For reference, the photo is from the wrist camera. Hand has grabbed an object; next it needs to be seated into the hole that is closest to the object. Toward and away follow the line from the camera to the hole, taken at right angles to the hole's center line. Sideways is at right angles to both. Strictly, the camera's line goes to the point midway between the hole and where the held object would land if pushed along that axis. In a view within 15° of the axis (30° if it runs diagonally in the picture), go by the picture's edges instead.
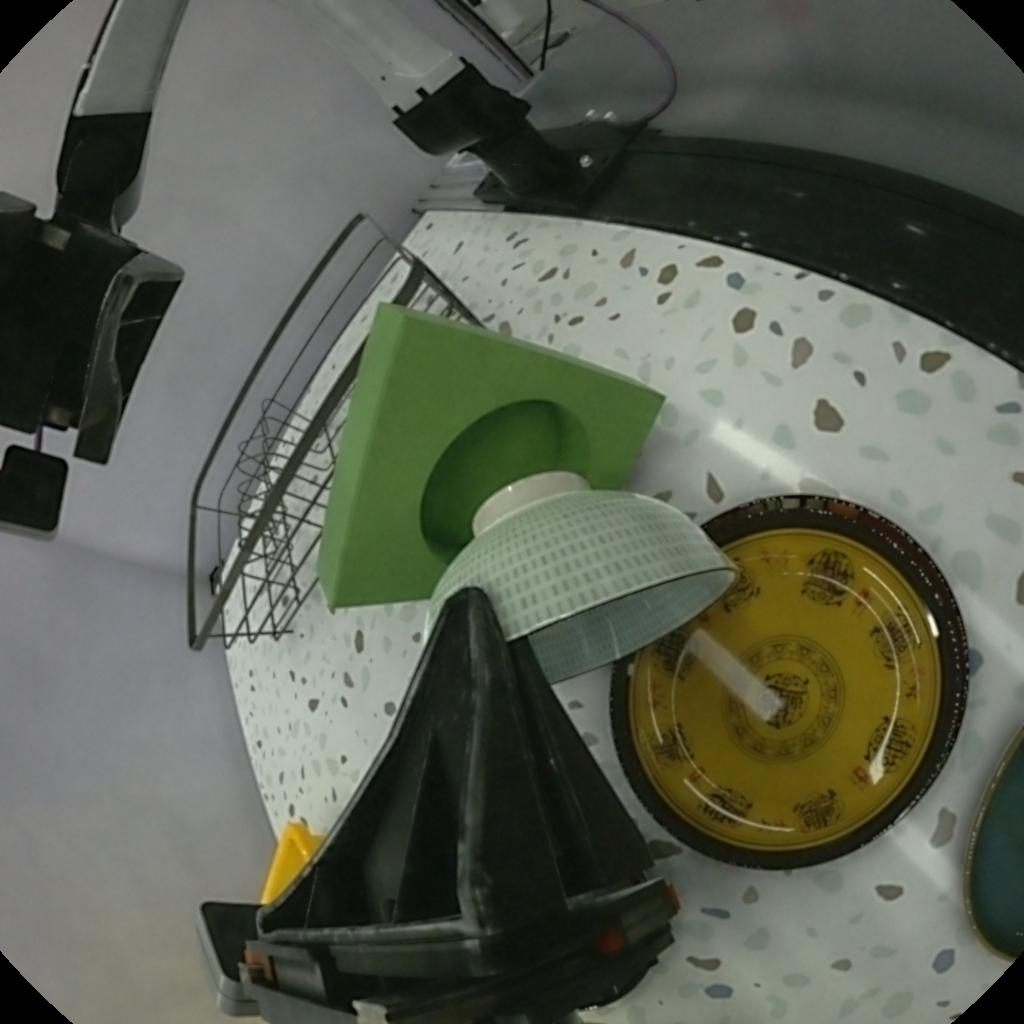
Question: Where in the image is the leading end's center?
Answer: x=531, y=509

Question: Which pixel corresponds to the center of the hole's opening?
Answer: x=512, y=492

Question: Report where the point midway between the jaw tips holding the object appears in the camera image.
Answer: x=458, y=616

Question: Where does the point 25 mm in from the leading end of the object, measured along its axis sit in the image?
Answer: x=554, y=566

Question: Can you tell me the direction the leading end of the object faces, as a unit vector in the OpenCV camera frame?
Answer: [-0.31, -0.82, 0.48]

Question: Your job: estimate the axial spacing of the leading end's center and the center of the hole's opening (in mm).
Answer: 13.6

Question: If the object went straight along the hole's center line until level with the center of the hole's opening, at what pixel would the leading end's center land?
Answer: x=513, y=491

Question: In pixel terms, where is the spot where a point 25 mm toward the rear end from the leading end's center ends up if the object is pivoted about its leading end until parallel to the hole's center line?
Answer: x=571, y=547

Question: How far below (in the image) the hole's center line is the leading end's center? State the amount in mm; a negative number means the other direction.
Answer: -0.4

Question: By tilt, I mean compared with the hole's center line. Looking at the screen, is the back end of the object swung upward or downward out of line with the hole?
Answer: downward

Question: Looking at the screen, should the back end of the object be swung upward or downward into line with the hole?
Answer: upward
